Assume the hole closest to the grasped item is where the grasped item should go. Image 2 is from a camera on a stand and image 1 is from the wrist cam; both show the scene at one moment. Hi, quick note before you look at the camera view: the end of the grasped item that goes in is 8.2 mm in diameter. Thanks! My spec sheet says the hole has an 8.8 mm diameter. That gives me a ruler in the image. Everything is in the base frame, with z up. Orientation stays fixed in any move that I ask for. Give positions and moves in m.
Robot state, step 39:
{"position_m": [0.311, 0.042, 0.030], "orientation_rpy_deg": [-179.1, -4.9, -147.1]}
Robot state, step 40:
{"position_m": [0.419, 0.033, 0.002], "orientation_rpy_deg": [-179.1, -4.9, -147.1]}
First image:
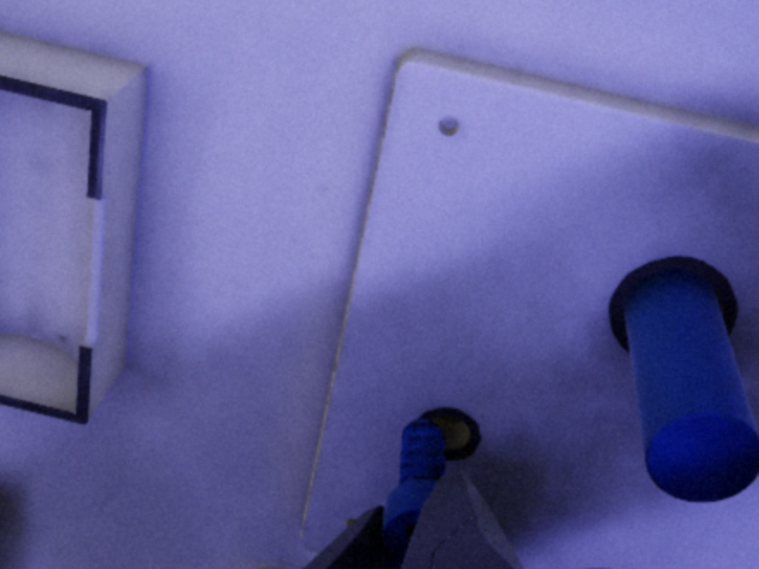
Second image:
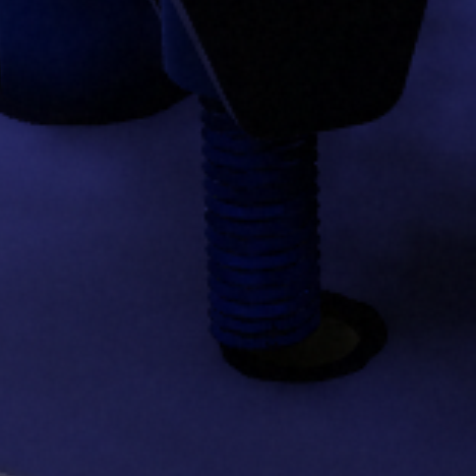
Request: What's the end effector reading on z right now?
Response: 0.002 m

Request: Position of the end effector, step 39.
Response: [0.311, 0.042, 0.030]

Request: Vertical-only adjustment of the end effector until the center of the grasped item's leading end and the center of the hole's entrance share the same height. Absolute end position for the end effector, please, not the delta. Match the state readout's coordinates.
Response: [0.419, 0.033, -0.001]

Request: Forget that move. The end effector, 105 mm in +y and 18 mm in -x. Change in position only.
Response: [-0.018, 0.105, 0.000]
